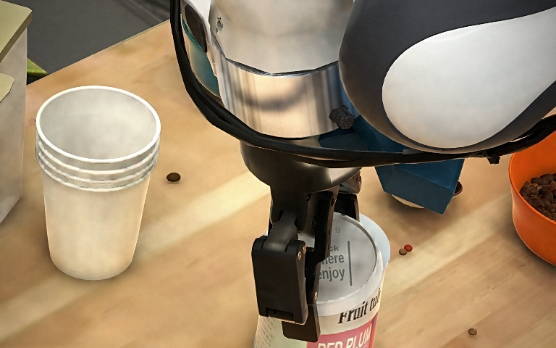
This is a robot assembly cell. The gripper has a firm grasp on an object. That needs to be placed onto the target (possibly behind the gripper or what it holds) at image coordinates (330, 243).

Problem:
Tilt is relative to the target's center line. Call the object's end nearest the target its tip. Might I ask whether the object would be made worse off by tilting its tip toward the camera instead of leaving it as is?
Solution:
No

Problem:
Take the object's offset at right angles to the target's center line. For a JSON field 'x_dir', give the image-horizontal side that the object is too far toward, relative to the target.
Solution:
left

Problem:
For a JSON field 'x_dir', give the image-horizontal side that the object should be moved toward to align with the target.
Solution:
right

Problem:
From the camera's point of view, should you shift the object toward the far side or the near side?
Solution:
The far side

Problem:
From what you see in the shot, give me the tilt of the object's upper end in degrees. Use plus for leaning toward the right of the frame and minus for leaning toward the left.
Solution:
-7°
